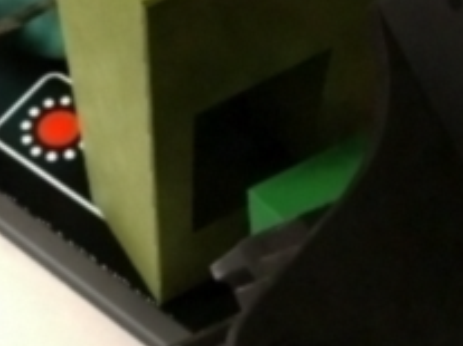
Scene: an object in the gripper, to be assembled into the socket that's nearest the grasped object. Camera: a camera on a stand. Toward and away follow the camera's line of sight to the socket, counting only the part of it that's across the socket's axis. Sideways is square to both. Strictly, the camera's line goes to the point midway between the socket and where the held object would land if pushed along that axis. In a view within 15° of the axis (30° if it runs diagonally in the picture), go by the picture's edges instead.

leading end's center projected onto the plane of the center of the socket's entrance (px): (270, 187)
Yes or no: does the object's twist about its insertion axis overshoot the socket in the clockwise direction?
Yes
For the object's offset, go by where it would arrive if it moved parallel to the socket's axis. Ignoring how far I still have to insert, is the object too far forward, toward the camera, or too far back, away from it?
It's too far back.
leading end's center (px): (306, 231)
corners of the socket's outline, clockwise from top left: (193, 115), (333, 46), (305, 174), (192, 233)
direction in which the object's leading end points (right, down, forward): [-0.41, -0.50, 0.76]
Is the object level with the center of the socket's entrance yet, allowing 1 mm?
no
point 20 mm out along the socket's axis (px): (322, 228)
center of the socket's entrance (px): (256, 148)
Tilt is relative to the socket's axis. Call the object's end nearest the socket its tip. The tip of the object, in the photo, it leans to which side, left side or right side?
left
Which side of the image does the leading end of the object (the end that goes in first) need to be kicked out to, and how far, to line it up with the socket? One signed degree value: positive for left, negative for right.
-7°
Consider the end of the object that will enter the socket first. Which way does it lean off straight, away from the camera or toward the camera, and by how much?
Away from the camera, 14°
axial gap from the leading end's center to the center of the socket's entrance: 12.1 mm
